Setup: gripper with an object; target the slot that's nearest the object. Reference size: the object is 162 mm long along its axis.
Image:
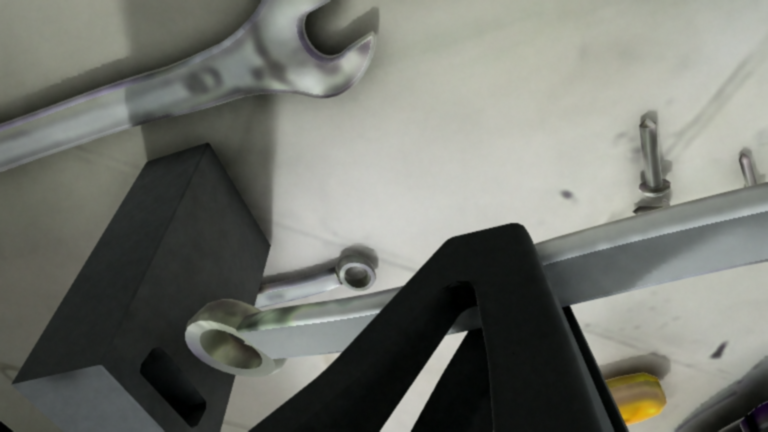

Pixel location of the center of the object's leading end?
(203, 345)
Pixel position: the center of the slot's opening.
(175, 387)
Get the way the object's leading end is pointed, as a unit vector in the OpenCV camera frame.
[-0.83, 0.25, 0.49]
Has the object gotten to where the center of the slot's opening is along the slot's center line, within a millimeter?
No
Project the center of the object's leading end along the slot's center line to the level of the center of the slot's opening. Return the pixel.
(176, 351)
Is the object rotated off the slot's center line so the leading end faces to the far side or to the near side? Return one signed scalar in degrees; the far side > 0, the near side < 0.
16
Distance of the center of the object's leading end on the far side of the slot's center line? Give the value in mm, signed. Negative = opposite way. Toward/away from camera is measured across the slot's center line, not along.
2.3
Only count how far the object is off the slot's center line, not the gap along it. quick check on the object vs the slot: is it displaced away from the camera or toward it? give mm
away from the camera, 2.3 mm
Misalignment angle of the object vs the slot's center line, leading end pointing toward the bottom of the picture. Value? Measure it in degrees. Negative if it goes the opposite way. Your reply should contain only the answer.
0
